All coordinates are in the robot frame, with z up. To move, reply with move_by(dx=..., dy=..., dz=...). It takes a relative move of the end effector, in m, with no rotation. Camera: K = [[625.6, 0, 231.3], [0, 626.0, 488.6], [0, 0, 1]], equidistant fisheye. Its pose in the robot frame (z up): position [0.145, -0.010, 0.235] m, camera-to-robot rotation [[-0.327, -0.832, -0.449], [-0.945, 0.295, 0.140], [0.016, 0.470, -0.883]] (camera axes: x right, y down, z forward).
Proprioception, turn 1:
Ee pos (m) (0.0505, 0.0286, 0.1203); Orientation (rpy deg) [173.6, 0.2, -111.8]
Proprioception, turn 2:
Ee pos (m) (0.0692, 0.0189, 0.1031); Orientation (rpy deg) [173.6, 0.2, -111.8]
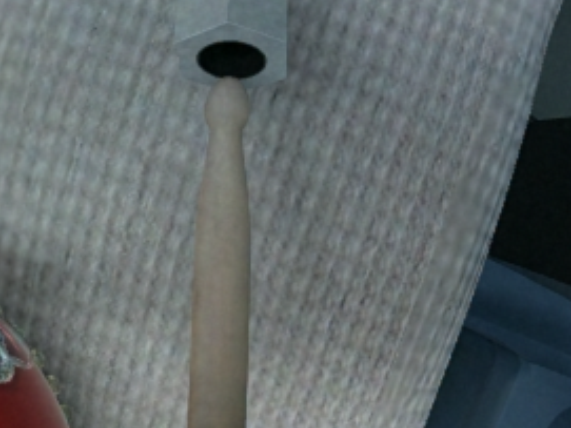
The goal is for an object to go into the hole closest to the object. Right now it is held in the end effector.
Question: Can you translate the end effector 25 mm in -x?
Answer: move_by(dx=-0.0250, dy=0.0000, dz=0.0000)
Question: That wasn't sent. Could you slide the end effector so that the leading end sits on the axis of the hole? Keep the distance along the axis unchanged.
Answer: move_by(dx=0.0012, dy=-0.0008, dz=0.0029)
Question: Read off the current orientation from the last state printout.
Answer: [173.6, 0.2, -111.8]
